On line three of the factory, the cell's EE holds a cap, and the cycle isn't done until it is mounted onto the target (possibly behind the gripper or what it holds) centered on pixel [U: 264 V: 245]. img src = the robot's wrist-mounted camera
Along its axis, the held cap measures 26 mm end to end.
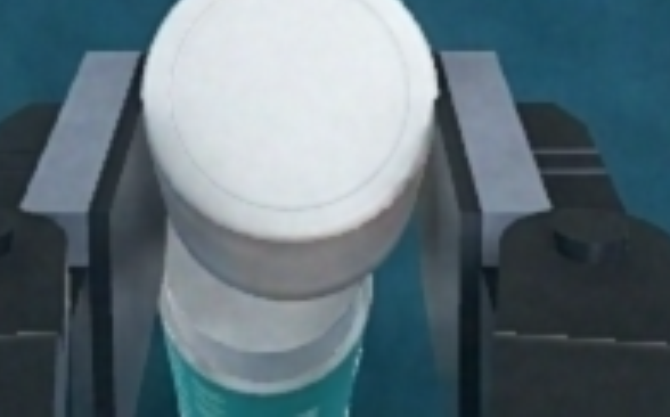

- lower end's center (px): (289, 168)
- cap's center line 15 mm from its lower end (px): (289, 125)
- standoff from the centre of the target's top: 17.9 mm
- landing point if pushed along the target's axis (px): (288, 223)
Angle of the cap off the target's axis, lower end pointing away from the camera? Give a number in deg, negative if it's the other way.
3.9
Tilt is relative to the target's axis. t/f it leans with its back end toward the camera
true
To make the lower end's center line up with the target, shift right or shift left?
left
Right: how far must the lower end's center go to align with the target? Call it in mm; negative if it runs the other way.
-2.5
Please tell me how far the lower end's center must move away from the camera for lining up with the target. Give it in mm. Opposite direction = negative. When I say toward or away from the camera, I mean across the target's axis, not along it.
-2.4
